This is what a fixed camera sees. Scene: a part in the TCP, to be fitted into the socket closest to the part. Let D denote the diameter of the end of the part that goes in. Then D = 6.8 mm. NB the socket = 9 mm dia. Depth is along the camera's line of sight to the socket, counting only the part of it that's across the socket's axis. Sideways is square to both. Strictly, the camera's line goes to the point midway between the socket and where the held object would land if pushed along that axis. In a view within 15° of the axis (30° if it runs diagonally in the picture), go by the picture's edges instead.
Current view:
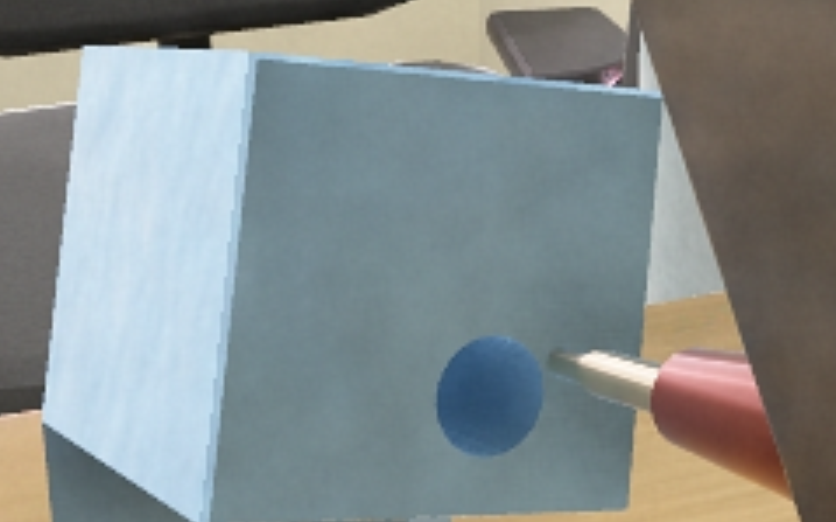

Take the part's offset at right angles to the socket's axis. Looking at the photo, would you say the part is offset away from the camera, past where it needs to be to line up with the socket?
Yes

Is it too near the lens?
No

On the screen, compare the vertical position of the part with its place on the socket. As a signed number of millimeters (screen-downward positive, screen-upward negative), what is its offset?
-3.9 mm

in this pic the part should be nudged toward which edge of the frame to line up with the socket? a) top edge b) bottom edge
b
